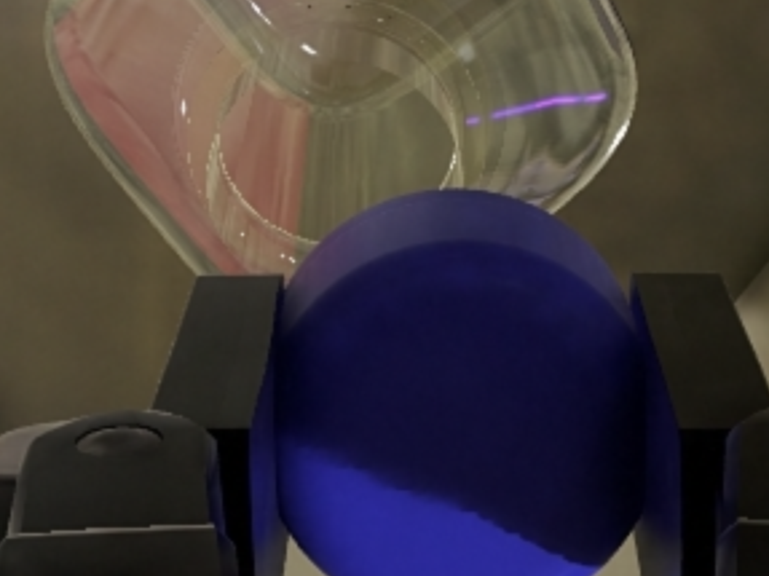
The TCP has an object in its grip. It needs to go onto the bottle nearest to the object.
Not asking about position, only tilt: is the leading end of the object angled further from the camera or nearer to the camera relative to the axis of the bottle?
further
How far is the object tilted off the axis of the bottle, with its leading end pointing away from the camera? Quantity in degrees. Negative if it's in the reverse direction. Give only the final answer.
5
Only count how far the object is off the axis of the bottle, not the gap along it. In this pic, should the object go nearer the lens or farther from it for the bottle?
Nearer
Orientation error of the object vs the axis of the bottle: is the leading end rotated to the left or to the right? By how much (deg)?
0°
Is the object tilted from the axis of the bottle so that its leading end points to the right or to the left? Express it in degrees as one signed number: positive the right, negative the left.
0
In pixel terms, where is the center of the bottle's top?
x=334, y=184
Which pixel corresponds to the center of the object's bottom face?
x=452, y=369
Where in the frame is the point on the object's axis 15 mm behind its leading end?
x=459, y=430
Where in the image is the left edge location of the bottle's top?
x=205, y=187
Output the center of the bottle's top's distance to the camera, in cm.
20.1 cm
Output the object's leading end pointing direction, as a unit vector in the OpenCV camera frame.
[0.01, -0.22, 0.97]
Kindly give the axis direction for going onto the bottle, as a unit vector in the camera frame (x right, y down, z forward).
[0.00, -0.30, 0.95]
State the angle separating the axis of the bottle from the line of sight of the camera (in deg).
18
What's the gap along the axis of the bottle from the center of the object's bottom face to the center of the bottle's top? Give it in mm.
34.5 mm
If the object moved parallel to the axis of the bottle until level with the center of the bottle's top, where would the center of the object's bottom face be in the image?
x=439, y=234
